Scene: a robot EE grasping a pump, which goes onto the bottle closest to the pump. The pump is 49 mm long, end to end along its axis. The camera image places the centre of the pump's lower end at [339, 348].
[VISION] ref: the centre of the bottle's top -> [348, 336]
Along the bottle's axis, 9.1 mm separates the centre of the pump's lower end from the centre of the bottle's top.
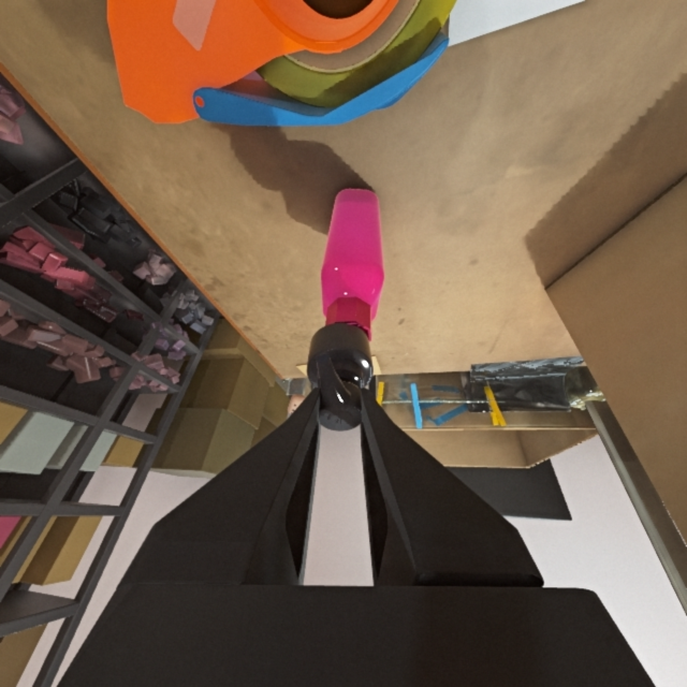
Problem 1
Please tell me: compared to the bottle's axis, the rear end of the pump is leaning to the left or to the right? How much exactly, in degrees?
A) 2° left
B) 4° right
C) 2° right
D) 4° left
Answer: B

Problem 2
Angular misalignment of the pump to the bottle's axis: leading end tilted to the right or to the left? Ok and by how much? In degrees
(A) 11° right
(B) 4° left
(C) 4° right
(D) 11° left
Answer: B

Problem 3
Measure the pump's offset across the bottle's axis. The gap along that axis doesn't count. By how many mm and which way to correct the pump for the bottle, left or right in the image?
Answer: 4.6 mm right

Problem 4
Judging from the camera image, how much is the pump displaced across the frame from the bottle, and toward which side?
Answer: 4.6 mm toward the left

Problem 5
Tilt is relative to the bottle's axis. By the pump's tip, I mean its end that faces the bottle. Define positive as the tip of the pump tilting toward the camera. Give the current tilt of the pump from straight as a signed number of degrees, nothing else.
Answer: -19
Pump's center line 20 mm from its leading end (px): [340, 371]
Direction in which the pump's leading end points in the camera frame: [-0.02, -0.60, 0.80]
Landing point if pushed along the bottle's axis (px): [341, 335]
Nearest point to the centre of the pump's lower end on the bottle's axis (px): [347, 348]
